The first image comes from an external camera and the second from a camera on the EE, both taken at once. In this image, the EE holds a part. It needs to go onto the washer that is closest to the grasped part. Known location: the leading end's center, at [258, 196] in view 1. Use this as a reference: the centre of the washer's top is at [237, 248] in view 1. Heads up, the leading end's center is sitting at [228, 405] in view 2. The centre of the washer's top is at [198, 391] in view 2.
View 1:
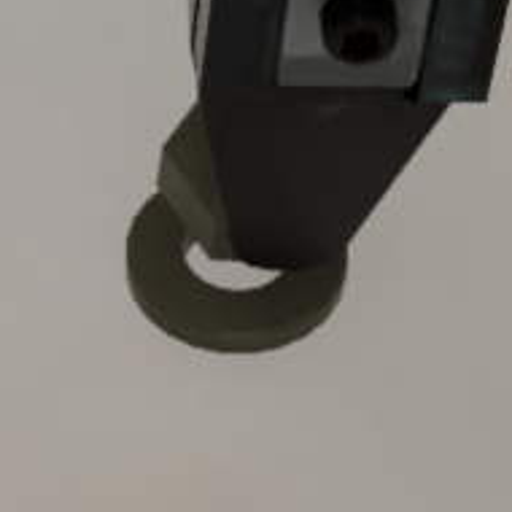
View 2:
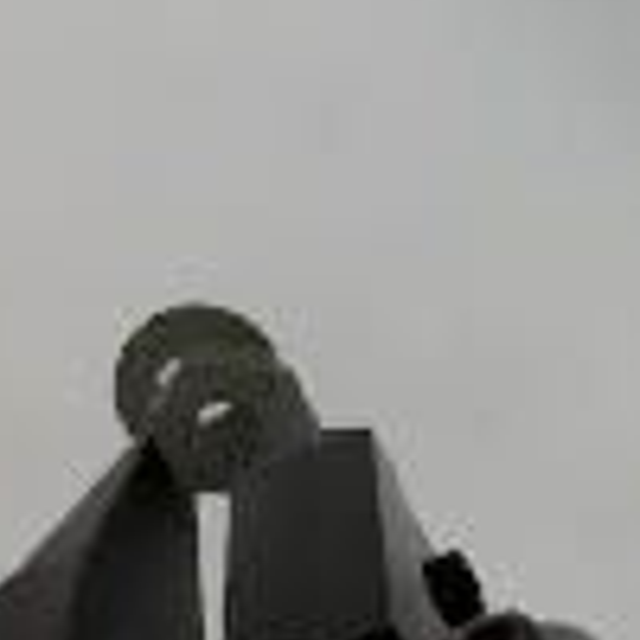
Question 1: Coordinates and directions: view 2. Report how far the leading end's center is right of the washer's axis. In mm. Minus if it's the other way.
3.2
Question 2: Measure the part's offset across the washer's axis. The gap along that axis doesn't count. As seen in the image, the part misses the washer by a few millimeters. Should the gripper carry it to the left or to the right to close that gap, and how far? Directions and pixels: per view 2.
To the left, 3.2 mm
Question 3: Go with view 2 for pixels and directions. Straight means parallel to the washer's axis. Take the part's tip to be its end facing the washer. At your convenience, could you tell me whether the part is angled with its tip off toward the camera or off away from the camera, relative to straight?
Toward
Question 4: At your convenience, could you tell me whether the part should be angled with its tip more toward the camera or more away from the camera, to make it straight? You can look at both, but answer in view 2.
Away
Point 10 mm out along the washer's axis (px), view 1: [240, 165]
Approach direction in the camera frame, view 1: [-0.04, 0.62, 0.78]
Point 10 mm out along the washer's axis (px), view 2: [193, 430]
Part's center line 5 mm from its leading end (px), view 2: [226, 429]
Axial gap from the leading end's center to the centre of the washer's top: 3.0 mm
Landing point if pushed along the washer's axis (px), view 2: [228, 394]
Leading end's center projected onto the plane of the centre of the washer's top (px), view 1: [257, 221]
